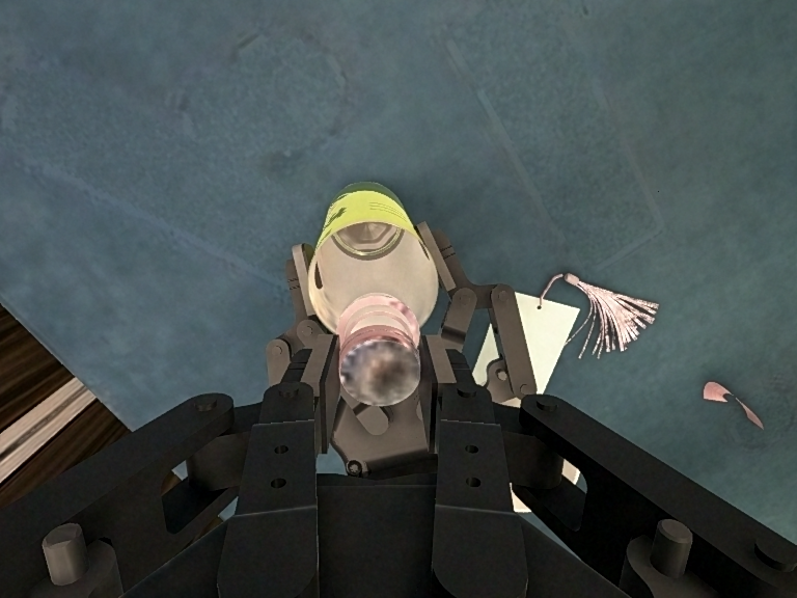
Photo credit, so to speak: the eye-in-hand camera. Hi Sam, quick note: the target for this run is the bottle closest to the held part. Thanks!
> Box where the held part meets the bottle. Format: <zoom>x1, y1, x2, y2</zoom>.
<zoom>300, 270, 460, 430</zoom>
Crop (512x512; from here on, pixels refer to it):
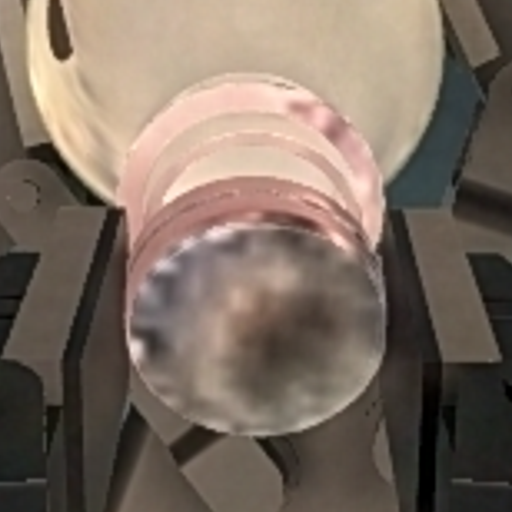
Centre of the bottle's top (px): [253, 236]
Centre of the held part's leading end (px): [253, 289]
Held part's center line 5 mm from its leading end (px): [253, 314]
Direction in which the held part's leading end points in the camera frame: [-0.03, -0.41, 0.91]
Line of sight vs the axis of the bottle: 25°
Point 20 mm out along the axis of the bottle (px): [250, 321]
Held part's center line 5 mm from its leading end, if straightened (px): [253, 311]
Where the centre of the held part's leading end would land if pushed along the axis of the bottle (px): [254, 267]
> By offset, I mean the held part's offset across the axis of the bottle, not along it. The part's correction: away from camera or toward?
Toward the camera.
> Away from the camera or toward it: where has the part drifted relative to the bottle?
Away from it
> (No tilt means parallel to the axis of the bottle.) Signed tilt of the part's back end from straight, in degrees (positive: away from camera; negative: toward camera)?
+5°
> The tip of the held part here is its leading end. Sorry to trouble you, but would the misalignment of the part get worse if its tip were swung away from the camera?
No
